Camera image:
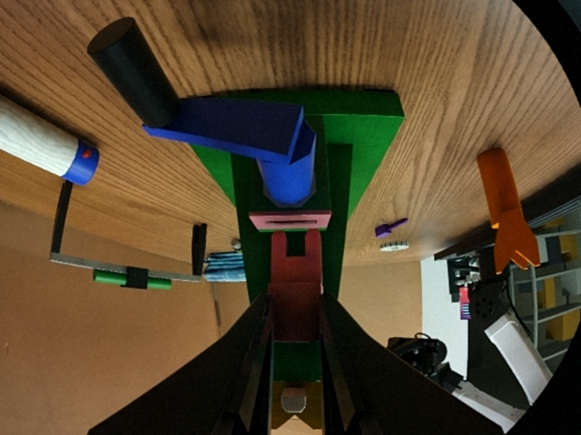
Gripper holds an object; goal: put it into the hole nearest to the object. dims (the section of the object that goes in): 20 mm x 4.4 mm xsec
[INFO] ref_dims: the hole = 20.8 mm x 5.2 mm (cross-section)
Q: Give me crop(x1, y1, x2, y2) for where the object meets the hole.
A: crop(190, 150, 380, 340)
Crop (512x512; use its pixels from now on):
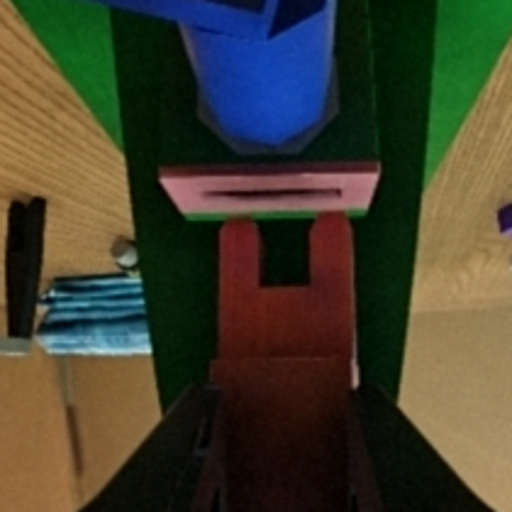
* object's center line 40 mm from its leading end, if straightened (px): [290, 477]
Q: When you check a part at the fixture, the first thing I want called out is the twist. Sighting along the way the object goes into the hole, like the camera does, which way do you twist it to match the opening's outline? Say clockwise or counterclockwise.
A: clockwise
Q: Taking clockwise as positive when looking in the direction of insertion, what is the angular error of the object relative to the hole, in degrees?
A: -7°
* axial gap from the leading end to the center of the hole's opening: 3 mm
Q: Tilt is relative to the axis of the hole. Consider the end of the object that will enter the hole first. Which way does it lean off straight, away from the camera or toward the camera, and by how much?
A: Away from the camera, 5°
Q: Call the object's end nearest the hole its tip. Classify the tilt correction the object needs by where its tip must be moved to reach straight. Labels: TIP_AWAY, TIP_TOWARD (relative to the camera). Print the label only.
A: TIP_TOWARD
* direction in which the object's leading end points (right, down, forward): [0.00, -0.93, 0.36]
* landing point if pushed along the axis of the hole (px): [285, 195]
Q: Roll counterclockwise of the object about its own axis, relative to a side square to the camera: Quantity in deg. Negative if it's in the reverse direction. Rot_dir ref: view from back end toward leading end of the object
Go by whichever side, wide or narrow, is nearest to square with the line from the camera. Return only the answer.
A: 8
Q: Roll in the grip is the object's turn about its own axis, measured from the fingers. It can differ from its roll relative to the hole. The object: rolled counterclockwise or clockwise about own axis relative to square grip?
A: counterclockwise
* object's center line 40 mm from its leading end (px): [288, 479]
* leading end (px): [286, 215]
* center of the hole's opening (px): [271, 195]
